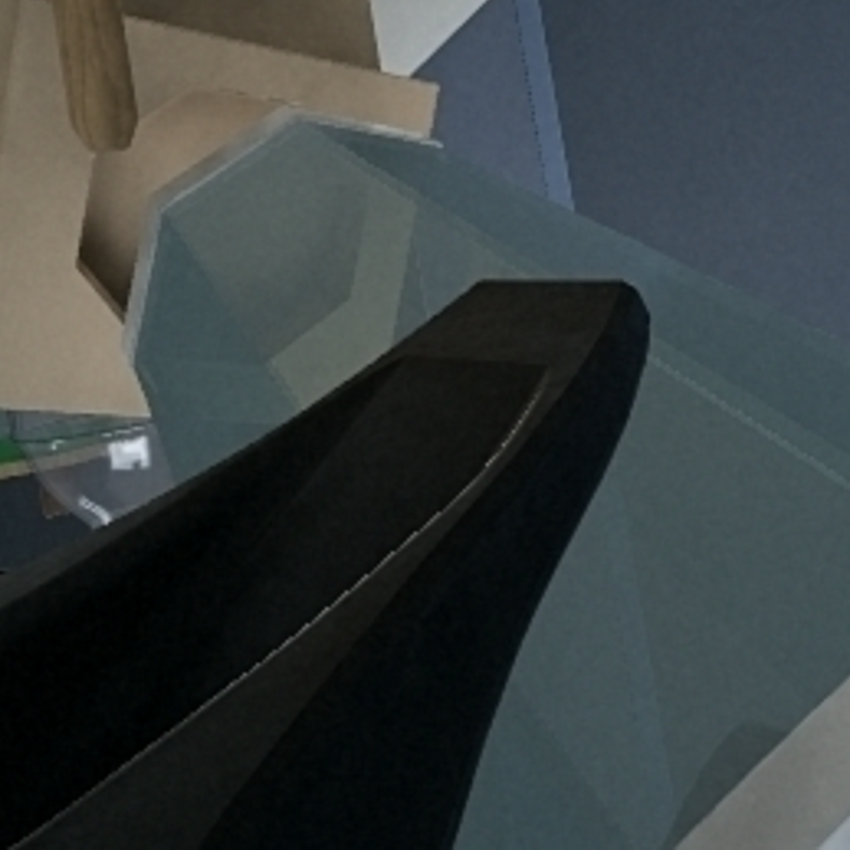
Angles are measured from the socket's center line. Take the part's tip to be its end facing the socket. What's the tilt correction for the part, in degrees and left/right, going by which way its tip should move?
2° right

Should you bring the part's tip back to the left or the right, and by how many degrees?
The right, 2°

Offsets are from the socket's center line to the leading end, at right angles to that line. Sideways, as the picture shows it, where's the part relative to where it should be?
Too far right

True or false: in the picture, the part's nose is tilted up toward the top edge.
True

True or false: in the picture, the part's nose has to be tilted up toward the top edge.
False

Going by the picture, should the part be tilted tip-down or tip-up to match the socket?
tip-down

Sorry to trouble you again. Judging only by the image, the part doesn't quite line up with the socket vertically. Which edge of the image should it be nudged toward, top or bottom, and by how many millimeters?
Top, 3.2 mm

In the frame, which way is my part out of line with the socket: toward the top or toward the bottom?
bottom
